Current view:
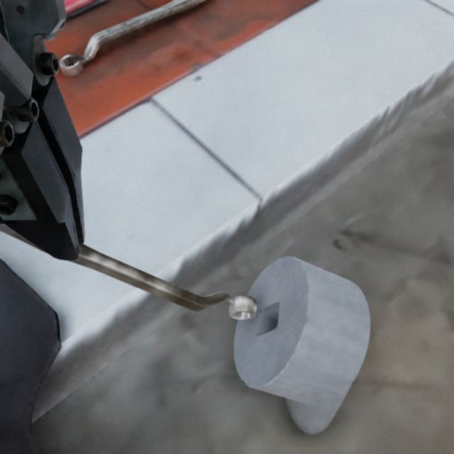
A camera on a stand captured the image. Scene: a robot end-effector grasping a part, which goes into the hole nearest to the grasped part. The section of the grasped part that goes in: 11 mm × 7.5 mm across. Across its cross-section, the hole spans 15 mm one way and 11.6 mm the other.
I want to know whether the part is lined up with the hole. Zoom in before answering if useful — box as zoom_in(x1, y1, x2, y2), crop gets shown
zoom_in(160, 260, 300, 400)
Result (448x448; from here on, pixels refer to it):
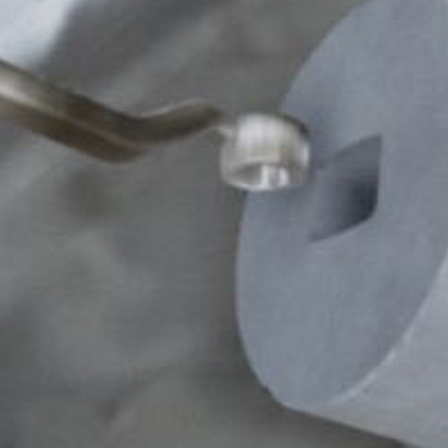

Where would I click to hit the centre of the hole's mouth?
(344, 188)

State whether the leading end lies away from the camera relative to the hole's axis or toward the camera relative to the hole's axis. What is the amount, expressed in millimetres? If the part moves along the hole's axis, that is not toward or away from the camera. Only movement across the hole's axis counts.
away, 8.4 mm

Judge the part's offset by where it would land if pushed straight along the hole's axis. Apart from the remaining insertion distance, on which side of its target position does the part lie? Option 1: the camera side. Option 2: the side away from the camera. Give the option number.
2

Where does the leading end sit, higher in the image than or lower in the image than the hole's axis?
higher

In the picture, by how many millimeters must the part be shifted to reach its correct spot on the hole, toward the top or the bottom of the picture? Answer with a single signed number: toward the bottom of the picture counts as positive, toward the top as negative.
+0.9 mm

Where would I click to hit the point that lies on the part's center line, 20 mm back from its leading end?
(170, 110)

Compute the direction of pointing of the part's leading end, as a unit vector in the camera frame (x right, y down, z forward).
[0.82, 0.41, 0.41]

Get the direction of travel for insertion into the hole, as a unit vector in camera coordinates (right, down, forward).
[0.86, 0.37, 0.35]

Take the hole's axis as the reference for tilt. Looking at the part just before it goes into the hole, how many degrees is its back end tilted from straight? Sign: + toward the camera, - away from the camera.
+4.2°

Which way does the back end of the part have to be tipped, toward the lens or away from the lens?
Away from the lens

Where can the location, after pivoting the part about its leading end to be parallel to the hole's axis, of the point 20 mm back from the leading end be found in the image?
(163, 115)

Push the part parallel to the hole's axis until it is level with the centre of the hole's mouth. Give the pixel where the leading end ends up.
(317, 171)

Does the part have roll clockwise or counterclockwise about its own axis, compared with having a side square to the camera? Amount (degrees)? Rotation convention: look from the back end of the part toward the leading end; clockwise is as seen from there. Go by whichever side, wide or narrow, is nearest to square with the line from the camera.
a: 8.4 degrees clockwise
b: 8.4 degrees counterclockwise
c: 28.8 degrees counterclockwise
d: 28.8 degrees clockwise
c

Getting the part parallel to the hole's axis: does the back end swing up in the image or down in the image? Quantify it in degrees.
down, 2.5 degrees

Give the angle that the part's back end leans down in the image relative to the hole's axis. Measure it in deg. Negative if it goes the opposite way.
-2.5

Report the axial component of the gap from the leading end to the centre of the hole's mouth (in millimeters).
2.5 mm

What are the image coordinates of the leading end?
(300, 165)
